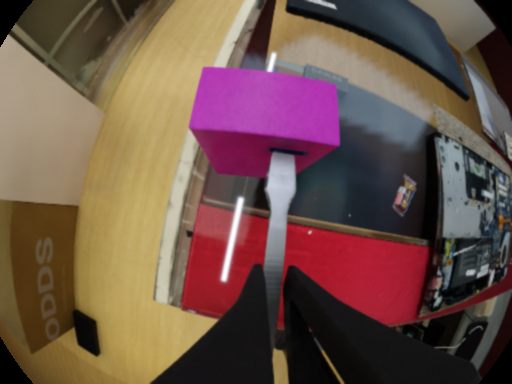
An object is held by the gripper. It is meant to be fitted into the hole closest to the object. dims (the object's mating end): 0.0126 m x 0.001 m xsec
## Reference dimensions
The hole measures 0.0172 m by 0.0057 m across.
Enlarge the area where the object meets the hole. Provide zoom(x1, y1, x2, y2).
zoom(190, 100, 350, 260)
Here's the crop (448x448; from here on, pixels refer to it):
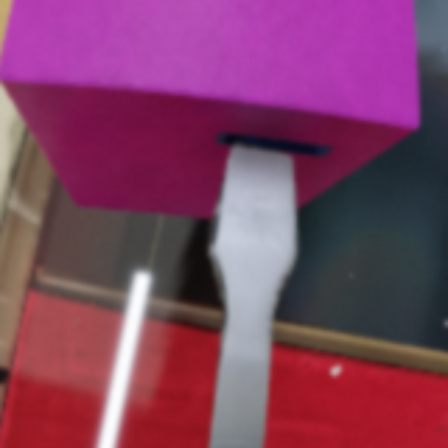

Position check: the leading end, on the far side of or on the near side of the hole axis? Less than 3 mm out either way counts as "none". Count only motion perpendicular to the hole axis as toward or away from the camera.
Near side

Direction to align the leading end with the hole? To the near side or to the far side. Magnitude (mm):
7 mm to the far side
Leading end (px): (261, 145)
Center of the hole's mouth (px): (274, 144)
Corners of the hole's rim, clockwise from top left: (227, 133), (326, 146), (317, 155), (222, 143)
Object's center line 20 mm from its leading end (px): (253, 270)
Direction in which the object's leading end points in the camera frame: [0.09, -0.99, 0.11]
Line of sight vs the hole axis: 72 degrees
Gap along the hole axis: 2 mm
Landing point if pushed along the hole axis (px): (262, 131)
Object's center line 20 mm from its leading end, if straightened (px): (253, 270)
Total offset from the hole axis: 7 mm
